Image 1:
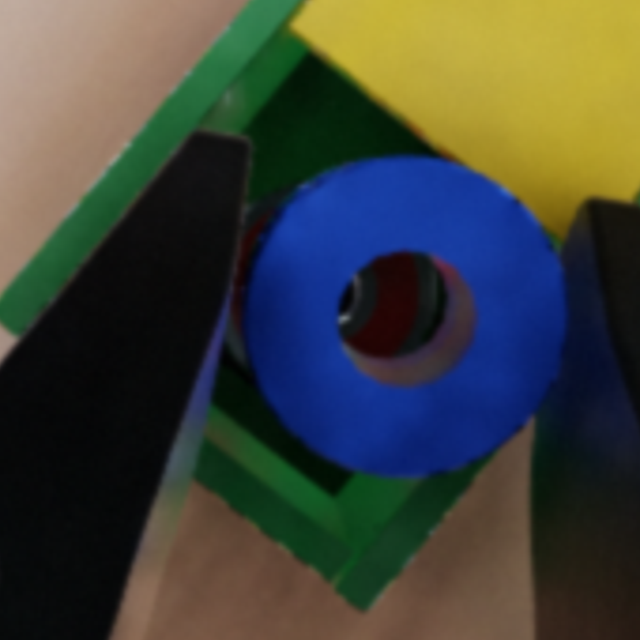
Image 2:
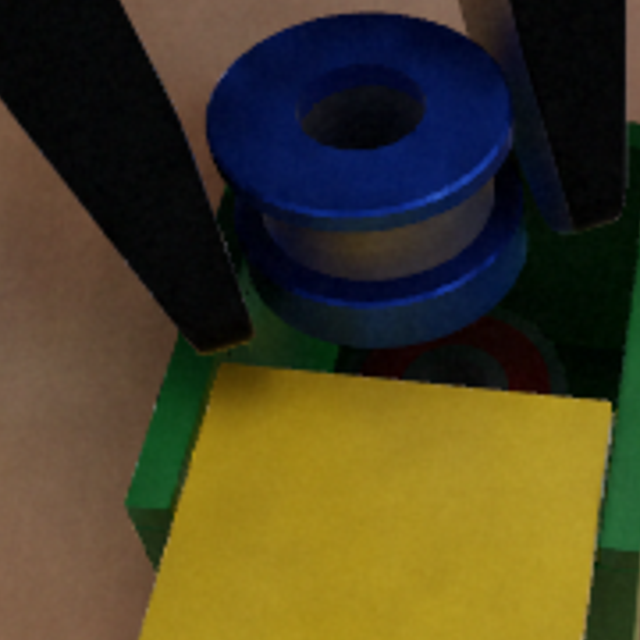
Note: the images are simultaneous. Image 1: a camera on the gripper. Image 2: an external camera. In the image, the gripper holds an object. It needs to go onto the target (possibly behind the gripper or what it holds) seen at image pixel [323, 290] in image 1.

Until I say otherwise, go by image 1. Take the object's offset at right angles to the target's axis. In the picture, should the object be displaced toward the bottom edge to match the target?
No

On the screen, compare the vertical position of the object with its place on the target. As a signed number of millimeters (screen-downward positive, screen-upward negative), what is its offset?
+0.8 mm

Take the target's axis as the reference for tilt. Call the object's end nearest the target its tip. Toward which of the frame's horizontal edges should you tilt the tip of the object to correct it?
Toward the bottom edge

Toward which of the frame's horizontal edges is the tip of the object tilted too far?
Toward the top edge

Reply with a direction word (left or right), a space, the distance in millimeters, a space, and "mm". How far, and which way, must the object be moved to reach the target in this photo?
left 3.4 mm

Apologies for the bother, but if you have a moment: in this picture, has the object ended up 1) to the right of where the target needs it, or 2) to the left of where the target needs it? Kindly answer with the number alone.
1

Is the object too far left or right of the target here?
right
